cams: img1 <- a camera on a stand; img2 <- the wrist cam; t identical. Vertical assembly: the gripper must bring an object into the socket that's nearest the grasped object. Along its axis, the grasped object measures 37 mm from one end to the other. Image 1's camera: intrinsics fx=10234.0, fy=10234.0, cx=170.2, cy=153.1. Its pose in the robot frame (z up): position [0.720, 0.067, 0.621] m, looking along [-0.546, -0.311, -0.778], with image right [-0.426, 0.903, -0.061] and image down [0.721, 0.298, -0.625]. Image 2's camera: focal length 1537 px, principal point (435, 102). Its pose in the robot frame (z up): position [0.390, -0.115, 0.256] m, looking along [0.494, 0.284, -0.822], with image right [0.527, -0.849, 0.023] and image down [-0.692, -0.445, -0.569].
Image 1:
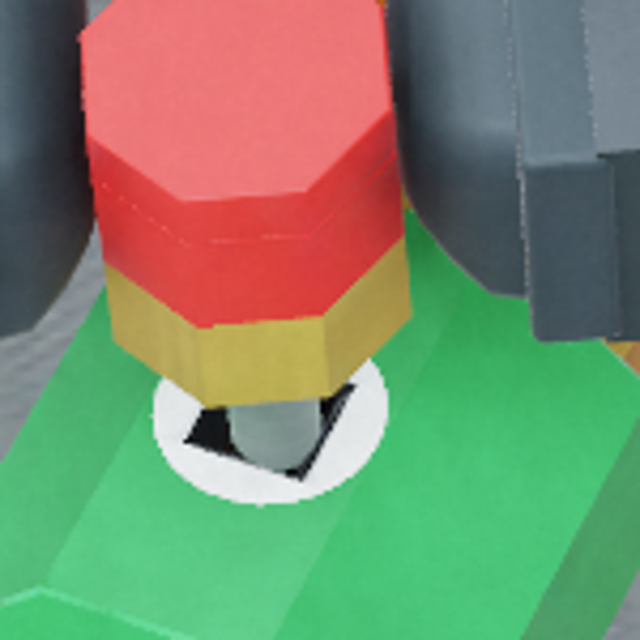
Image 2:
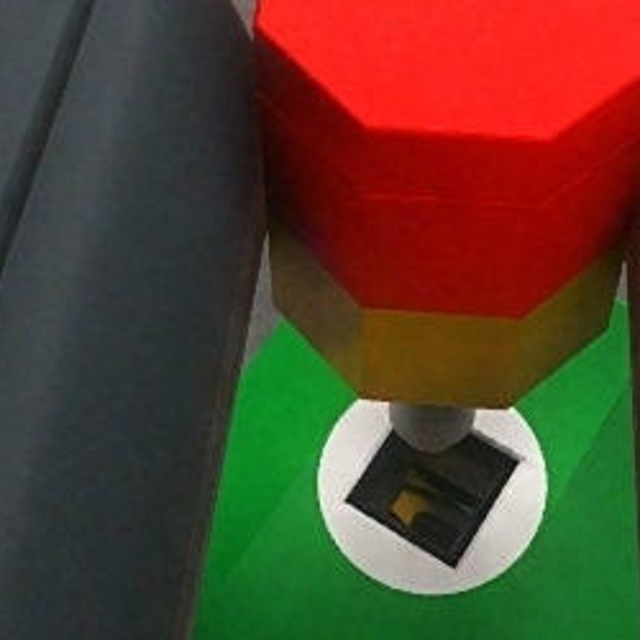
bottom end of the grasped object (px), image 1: (278, 446)
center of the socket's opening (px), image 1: (269, 410)
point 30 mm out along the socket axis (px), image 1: (239, 68)
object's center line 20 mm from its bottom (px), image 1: (255, 247)
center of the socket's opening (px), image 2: (433, 479)
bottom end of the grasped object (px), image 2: (430, 425)
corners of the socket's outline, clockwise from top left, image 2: (415, 403), (513, 461), (452, 560), (351, 497)
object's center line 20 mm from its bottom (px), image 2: (446, 225)
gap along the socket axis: 1 mm
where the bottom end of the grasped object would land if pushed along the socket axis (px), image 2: (430, 429)
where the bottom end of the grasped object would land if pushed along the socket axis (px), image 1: (278, 453)

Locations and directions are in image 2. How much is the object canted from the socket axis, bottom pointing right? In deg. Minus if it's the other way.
-1

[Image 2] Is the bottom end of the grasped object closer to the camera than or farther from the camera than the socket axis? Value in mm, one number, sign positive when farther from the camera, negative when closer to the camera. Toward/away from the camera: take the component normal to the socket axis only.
3

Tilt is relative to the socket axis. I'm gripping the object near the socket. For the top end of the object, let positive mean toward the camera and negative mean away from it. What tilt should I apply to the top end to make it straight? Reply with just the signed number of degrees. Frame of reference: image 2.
5

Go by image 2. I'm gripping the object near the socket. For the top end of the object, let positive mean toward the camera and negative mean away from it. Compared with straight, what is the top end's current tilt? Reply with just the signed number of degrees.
-5

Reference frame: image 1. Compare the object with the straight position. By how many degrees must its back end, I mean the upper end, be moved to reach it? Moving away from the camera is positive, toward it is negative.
+5°

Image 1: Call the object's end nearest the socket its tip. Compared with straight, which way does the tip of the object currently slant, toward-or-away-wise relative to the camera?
Away from the camera
